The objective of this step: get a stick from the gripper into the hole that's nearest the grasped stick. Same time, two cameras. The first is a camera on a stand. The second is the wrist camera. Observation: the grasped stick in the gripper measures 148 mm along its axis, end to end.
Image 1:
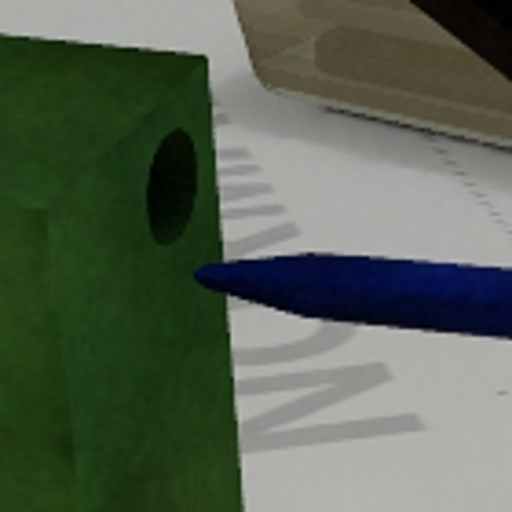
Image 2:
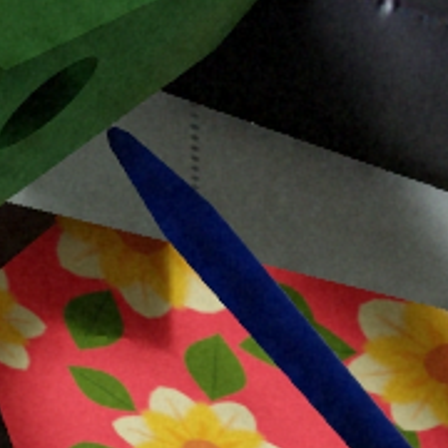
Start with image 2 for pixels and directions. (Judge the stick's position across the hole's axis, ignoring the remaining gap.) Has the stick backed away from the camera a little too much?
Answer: Yes
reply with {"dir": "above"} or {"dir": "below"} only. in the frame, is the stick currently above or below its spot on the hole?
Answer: {"dir": "above"}
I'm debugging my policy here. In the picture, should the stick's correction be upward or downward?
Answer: Downward
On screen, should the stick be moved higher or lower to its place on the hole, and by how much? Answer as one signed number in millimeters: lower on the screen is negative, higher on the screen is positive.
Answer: -1.9 mm
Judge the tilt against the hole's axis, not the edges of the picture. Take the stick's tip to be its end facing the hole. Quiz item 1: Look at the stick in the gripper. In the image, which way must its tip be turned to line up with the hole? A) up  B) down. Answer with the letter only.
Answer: B
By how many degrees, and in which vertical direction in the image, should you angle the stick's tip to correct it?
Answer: 9° down
